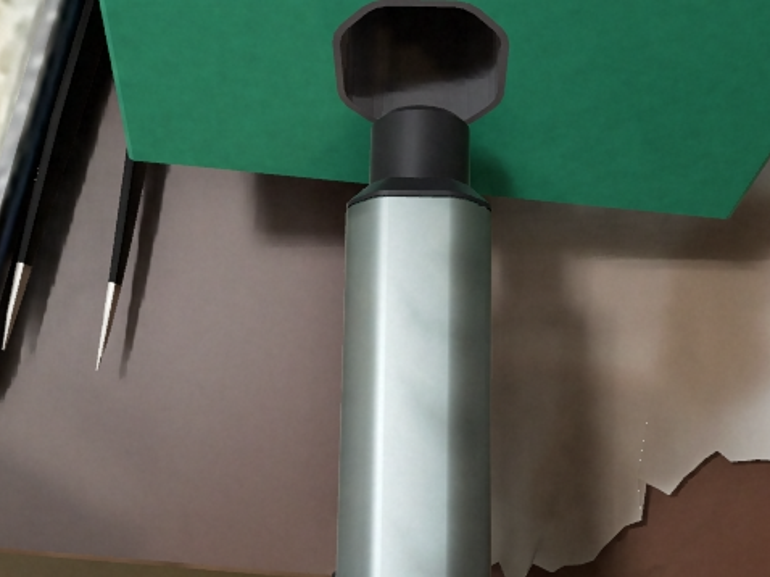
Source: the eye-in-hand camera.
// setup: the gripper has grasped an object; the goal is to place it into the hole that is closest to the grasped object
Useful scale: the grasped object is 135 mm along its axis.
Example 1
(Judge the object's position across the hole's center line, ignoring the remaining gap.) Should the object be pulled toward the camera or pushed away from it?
pulled
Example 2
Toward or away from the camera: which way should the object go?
Toward the camera
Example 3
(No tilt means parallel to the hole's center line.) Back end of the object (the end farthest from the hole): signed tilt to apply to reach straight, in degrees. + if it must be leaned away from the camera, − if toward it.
-17°
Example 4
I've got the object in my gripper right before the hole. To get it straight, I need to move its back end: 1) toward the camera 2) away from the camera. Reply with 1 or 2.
1
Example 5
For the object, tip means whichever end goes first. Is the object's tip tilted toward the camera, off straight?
Yes.
